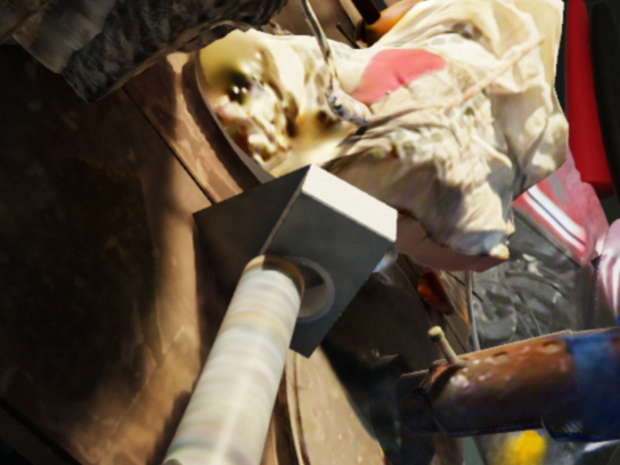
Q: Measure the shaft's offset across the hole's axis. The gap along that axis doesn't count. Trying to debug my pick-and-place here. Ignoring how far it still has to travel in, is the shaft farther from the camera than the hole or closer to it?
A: Closer

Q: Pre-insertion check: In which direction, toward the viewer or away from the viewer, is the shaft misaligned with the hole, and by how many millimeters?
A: Toward the viewer, 1.8 mm

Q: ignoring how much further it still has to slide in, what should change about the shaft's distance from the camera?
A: make it farther

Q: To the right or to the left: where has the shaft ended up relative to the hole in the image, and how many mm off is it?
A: To the left, 10.5 mm

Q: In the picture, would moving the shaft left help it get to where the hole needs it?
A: No
